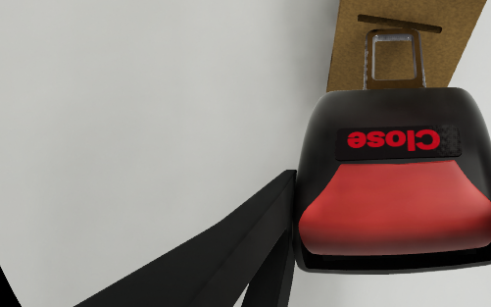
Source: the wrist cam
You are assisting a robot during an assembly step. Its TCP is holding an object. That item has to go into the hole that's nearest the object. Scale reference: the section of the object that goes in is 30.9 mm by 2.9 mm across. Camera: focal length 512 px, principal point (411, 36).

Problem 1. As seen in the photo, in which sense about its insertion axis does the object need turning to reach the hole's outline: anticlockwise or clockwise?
clockwise

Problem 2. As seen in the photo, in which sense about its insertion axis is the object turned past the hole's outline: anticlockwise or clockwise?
anticlockwise

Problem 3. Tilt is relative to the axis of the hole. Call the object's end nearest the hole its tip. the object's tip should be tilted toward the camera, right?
yes

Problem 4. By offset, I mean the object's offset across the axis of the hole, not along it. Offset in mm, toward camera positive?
-1.1 mm

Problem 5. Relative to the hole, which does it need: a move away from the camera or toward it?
toward

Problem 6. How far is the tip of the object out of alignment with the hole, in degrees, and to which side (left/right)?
3 degrees, left

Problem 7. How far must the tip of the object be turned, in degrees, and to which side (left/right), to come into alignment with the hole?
3 degrees, right

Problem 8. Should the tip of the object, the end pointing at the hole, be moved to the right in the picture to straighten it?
Yes

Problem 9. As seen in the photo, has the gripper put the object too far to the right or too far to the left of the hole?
It has put it too far to the left.
